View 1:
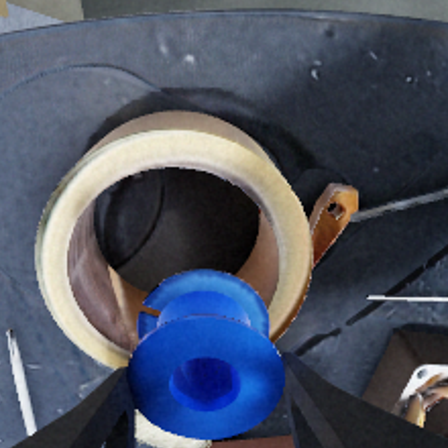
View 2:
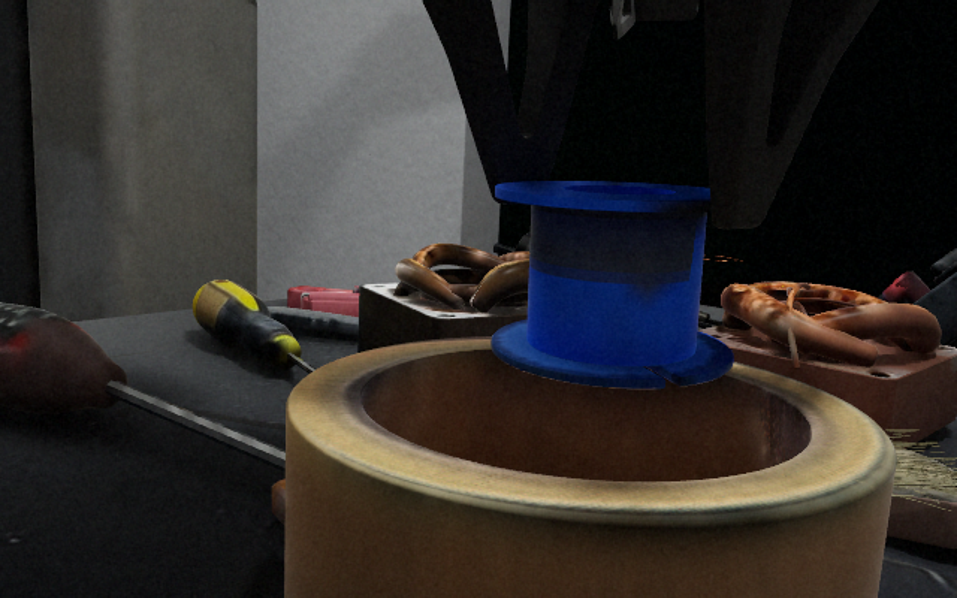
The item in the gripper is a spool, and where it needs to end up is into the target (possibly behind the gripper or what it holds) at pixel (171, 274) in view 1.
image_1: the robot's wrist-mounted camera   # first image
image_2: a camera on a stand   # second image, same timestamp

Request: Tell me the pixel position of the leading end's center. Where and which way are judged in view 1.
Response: [203, 329]
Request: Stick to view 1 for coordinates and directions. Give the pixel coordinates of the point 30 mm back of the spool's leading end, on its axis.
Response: [204, 378]
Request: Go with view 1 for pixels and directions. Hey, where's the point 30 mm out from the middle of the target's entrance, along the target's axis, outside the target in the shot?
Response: [168, 320]
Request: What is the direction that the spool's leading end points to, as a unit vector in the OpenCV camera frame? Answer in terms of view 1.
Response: [-0.08, -0.33, 0.94]
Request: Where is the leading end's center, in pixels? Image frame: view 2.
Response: [609, 351]
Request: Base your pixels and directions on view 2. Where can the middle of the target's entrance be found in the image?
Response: [580, 397]
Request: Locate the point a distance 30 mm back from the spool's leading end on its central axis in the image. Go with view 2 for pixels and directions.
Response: [618, 209]
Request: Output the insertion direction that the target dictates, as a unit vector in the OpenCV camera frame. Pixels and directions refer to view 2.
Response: [-0.05, 0.98, 0.17]
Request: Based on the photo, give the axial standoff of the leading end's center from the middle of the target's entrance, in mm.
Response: 3.6 mm
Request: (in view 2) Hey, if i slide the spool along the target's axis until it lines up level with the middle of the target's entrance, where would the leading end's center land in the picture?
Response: [608, 367]
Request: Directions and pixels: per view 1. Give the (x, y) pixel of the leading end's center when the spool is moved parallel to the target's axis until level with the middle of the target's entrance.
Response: [203, 323]
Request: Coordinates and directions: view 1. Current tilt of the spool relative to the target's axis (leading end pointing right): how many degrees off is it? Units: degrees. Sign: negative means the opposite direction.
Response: 1.2
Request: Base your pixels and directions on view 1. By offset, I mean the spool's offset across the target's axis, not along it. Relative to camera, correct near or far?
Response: Near
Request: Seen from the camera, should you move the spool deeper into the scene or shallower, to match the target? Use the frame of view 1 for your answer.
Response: Shallower
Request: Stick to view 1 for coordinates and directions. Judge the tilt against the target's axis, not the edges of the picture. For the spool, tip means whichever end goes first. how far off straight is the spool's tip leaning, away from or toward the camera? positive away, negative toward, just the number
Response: +2.6°
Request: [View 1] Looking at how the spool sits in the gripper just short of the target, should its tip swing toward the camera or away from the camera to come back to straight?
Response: Its tip should swing 2.6° toward the camera.
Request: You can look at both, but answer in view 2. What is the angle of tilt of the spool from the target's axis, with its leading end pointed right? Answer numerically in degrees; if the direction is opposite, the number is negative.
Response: 0.8
